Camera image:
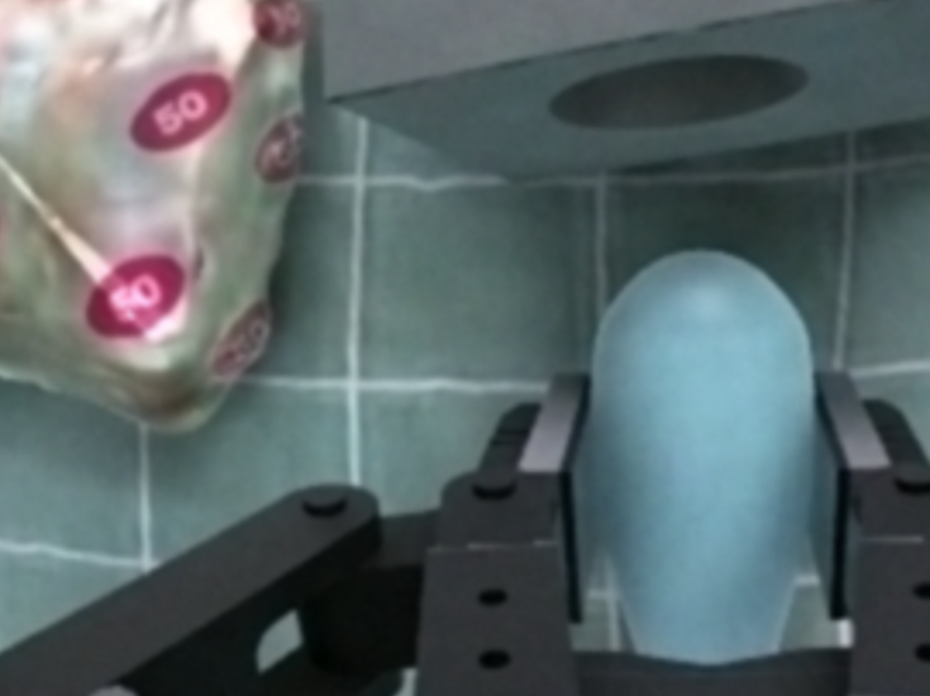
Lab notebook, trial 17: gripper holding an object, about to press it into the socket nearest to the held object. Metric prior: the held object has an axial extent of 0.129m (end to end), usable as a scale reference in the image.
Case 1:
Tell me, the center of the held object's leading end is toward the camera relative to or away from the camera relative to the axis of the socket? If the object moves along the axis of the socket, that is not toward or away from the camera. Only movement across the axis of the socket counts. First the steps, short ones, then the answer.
Leading end at (699, 251), socket at (679, 96)
Gap along the axis ≈ 21.5 mm
Pushed straight in, it lands at (681, 105)
Its miss has a component of 9.4 px away from the camera
Scale that way ≈ 1.81 px/mm
Offset = 9.4 / 1.81 = 5.2 mm
=> away

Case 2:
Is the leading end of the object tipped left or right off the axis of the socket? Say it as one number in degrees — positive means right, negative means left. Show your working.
Leading end at (699, 251)
50 mm back along its center line: (706, 596)
If it were straight, that would be at (743, 597)
The difference has a component of 36.6 px left
At about 7.07 px/mm, that's 36.6 / 7.07 = 5.2 mm
Its back end leans asin(5.2 / 50) = 6° that way, so its leading end points right
=> 6

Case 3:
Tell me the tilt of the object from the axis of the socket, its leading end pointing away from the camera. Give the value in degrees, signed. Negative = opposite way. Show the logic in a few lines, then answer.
If it were straight, the object would be seen about 83° from end-on
It's seen about 86° from end-on
Its back end leans 86 - 83 = 3° away from the camera, so its leading end points toward the camera
=> -3
